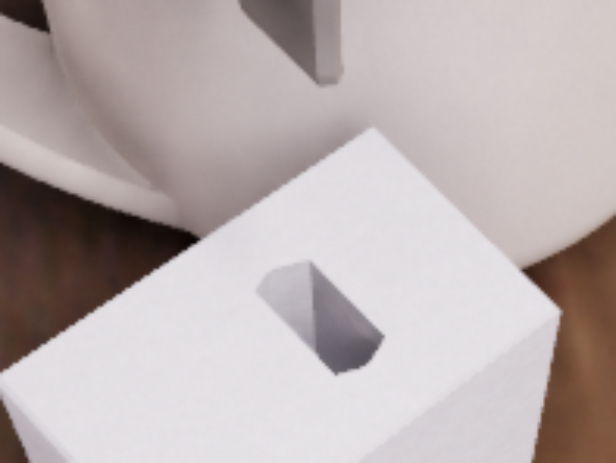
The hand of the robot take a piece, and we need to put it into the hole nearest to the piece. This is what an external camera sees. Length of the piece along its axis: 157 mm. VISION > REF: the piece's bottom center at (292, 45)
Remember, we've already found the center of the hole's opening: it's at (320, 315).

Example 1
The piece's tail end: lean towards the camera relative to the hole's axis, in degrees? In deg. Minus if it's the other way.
-3

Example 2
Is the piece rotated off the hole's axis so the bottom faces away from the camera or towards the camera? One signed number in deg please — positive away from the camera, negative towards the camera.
-3

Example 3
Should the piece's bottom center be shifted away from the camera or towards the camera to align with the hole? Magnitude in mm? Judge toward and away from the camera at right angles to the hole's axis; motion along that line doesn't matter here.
3 mm towards

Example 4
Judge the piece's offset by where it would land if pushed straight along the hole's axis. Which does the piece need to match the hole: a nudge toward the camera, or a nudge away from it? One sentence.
It needs a nudge toward the camera.

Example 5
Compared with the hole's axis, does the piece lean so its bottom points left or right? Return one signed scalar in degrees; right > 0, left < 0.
-3
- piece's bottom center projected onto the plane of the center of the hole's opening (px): (309, 289)
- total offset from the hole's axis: 3 mm
